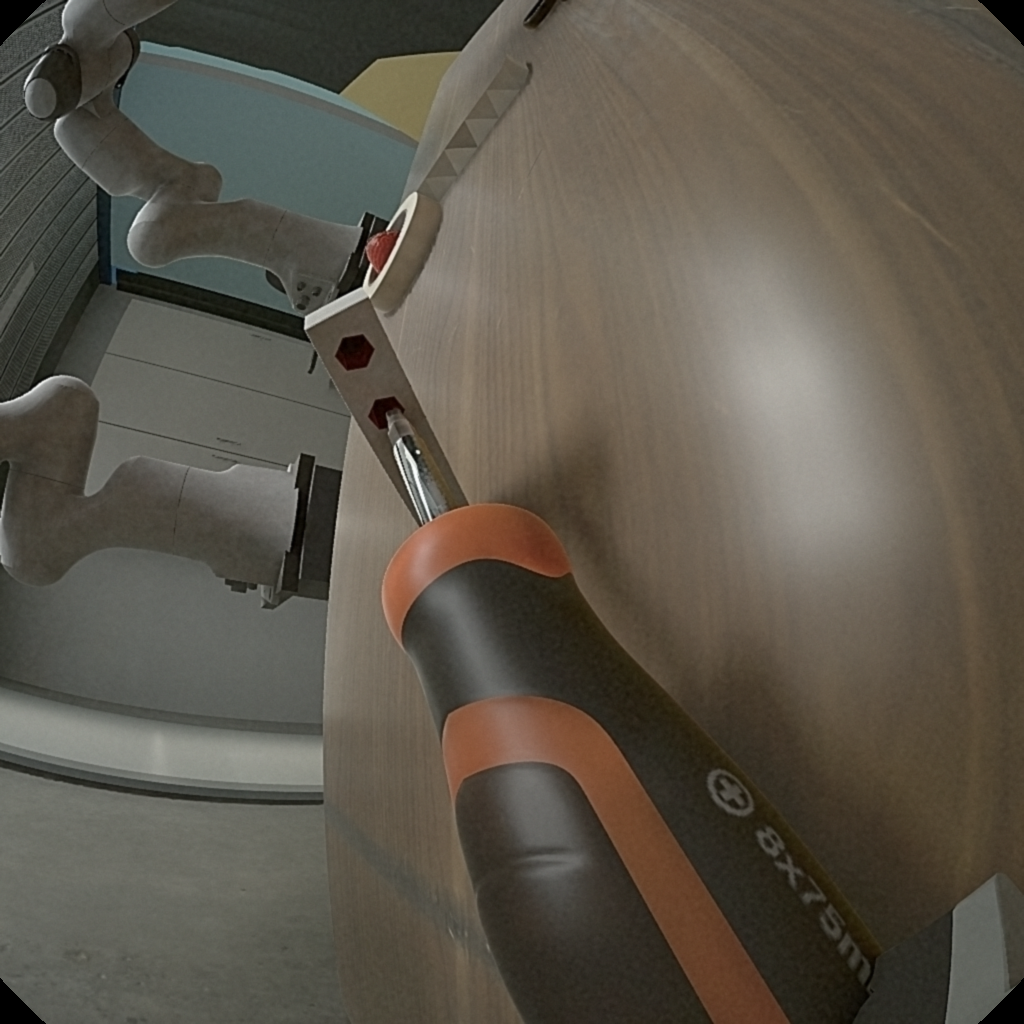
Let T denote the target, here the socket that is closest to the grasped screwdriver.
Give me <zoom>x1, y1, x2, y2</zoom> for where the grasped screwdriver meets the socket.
<zoom>340, 370, 440, 470</zoom>
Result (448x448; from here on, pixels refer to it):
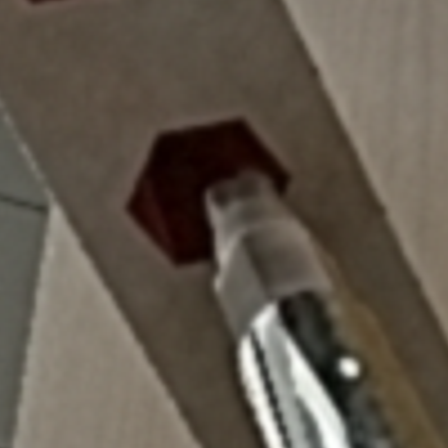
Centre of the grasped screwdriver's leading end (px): (234, 188)
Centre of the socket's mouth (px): (208, 193)
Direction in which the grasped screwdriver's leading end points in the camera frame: [-0.39, -0.56, 0.74]
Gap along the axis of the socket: 1.7 mm
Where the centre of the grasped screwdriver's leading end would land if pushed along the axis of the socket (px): (230, 179)
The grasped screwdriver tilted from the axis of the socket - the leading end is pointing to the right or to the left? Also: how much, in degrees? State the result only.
0°
